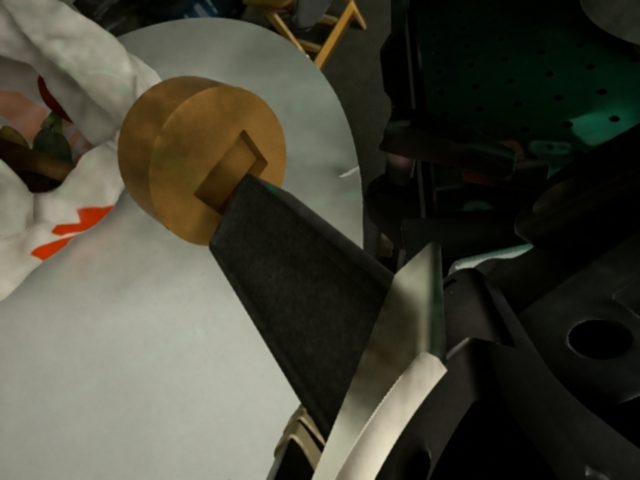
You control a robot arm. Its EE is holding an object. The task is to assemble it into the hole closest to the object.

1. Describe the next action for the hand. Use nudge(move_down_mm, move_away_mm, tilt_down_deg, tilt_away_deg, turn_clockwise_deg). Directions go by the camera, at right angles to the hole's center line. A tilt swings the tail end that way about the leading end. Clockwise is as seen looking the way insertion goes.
nudge(-18.0, 6.3, -10, 14, 19)
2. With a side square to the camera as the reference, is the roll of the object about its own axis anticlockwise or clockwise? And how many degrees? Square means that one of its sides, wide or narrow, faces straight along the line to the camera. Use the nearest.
26° anticlockwise
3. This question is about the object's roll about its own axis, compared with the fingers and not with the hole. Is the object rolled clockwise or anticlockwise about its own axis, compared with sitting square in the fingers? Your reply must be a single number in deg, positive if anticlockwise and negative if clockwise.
8
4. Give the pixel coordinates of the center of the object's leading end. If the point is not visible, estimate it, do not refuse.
[248, 217]
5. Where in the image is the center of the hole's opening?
[235, 177]
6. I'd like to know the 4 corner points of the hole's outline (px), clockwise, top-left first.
[243, 128], [268, 163], [227, 219], [192, 194]
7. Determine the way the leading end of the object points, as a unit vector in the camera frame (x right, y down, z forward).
[-0.61, -0.53, 0.59]
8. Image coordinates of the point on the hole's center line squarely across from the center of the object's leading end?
[268, 194]
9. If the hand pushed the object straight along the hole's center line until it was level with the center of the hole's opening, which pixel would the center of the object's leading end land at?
[215, 197]
